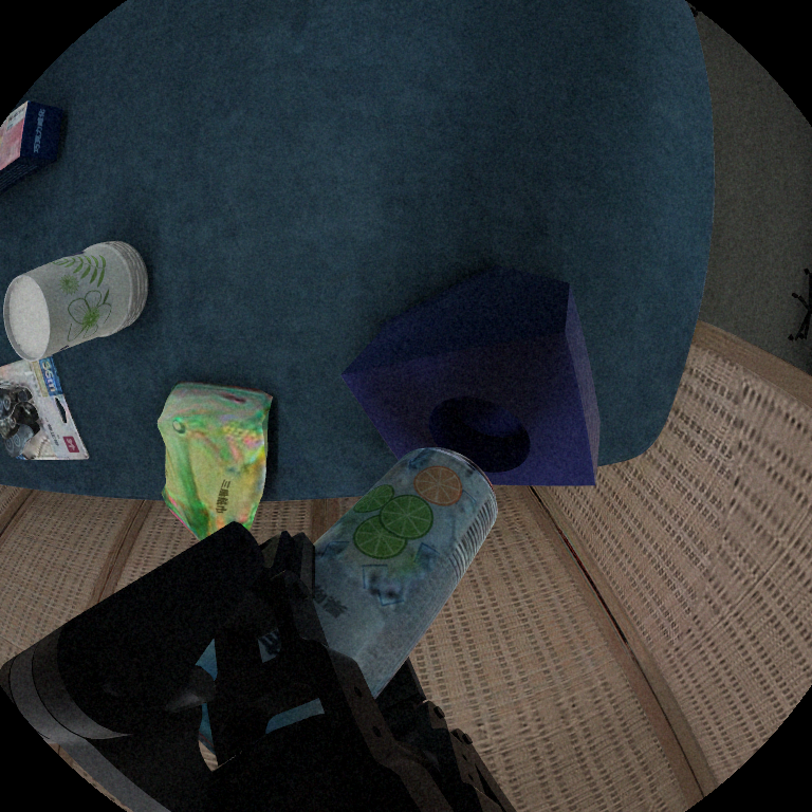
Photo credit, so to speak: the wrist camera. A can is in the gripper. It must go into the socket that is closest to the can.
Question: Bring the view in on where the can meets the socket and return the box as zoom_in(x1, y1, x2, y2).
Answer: zoom_in(250, 372, 690, 812)
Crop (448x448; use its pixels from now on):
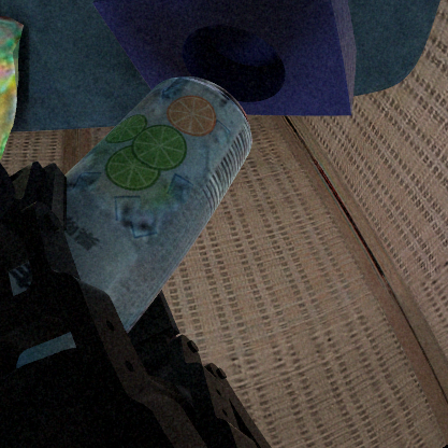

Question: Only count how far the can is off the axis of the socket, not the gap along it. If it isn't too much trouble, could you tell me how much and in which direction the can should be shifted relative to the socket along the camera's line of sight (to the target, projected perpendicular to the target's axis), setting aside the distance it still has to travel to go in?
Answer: 3.0 mm toward the camera

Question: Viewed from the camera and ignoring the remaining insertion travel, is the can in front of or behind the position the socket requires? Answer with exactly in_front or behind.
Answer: behind

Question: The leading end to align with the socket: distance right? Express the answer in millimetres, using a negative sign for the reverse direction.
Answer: 3.0

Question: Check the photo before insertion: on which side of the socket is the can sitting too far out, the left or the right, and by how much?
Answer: The left, 3.0 mm

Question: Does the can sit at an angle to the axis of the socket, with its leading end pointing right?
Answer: yes

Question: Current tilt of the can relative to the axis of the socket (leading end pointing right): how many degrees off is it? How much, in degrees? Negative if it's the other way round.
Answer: 10

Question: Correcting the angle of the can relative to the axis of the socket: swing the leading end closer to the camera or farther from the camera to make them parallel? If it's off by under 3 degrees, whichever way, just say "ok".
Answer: closer

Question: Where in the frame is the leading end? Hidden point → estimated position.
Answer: (203, 118)

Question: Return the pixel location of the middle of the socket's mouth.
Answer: (232, 67)

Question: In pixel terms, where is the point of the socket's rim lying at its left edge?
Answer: (182, 46)

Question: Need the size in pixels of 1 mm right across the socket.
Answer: 1.8

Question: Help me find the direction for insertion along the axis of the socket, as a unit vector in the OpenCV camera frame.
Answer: [0.43, -0.65, 0.63]

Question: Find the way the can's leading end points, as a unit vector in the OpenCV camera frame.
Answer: [0.55, -0.46, 0.70]

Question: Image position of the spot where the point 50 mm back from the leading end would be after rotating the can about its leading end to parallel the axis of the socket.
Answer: (160, 208)

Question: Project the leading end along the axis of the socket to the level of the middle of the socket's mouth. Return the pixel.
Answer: (225, 68)

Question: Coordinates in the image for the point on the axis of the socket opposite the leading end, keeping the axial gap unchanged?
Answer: (210, 117)

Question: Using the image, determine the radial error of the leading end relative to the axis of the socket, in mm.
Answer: 4.2 mm
